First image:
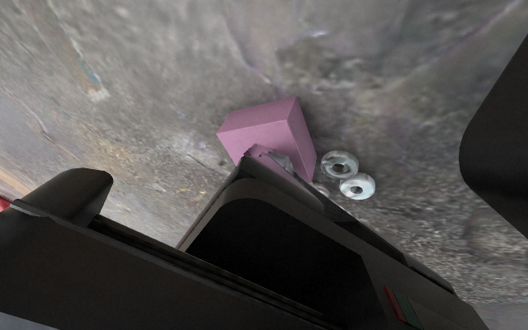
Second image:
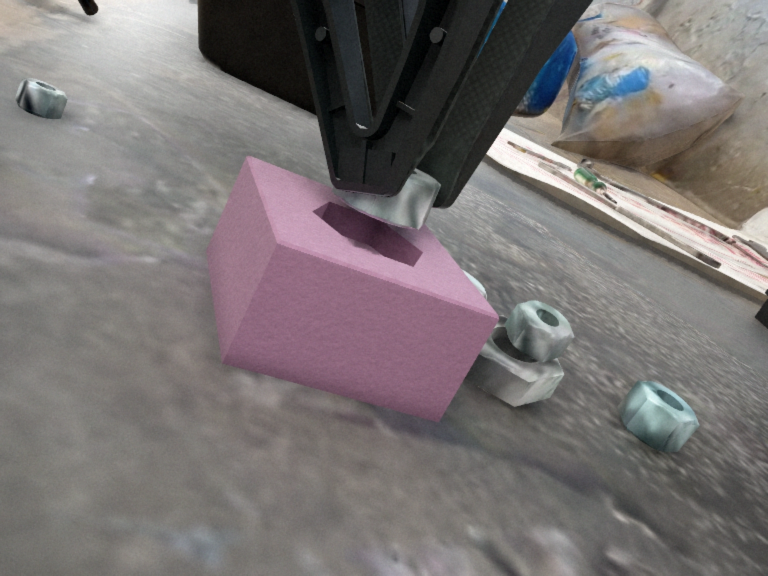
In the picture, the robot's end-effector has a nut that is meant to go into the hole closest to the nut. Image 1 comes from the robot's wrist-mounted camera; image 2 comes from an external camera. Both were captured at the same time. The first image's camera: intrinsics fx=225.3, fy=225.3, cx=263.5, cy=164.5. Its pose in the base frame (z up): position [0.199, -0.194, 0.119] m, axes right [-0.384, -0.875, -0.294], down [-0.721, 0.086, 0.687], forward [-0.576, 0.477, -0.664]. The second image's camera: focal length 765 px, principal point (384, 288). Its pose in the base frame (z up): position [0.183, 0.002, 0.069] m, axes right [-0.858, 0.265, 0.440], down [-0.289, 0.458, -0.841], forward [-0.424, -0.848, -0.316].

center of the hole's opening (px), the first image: (263, 159)
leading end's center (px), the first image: (276, 165)
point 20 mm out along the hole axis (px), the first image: (252, 185)
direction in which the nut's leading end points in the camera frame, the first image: [0.25, -0.64, 0.73]
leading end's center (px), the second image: (378, 210)
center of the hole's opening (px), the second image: (369, 232)
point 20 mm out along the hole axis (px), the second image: (415, 140)
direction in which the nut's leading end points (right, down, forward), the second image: [-0.37, 0.89, 0.27]
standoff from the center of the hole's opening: 0.27 cm
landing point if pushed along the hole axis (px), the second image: (372, 222)
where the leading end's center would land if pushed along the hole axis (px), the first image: (277, 162)

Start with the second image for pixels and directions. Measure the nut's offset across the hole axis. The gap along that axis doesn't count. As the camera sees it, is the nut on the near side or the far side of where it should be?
the far side

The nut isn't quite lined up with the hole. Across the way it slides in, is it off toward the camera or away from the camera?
away

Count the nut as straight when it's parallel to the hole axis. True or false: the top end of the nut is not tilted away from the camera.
False

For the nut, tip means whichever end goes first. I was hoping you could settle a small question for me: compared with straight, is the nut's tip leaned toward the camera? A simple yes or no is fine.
Yes

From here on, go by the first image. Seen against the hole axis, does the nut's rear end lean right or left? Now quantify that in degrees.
right, 1°
